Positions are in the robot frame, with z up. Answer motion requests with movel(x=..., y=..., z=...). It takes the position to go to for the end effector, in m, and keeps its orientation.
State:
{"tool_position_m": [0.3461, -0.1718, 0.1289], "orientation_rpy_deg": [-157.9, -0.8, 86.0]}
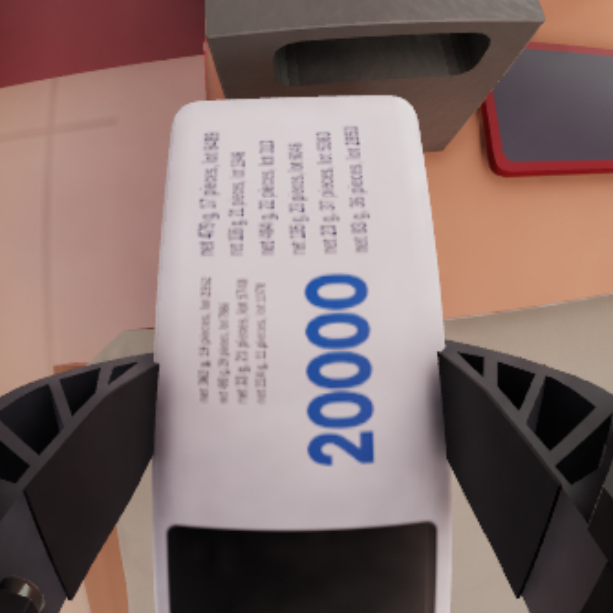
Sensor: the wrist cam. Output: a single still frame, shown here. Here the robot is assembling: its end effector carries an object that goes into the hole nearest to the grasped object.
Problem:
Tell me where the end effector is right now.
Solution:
[0.3461, -0.1718, 0.1289]
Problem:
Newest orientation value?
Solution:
[-157.9, -0.8, 86.0]
